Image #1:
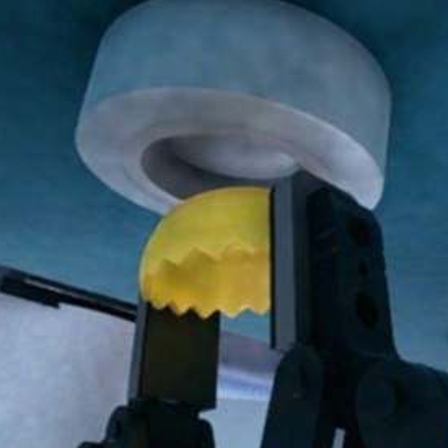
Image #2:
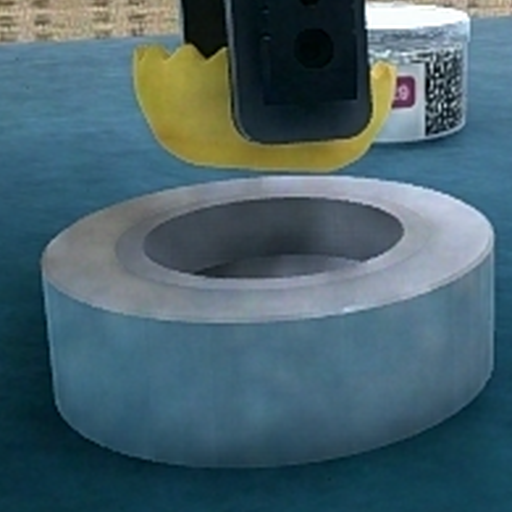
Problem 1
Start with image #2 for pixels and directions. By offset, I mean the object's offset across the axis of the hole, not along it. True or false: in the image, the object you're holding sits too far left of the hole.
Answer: True
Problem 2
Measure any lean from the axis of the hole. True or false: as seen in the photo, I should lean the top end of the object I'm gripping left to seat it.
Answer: True
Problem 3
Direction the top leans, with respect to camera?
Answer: Away from the camera.
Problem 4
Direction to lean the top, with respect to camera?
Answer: Toward the camera.
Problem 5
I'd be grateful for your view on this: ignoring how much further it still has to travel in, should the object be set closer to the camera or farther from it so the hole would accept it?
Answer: closer
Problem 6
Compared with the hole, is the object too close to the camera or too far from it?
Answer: Too far
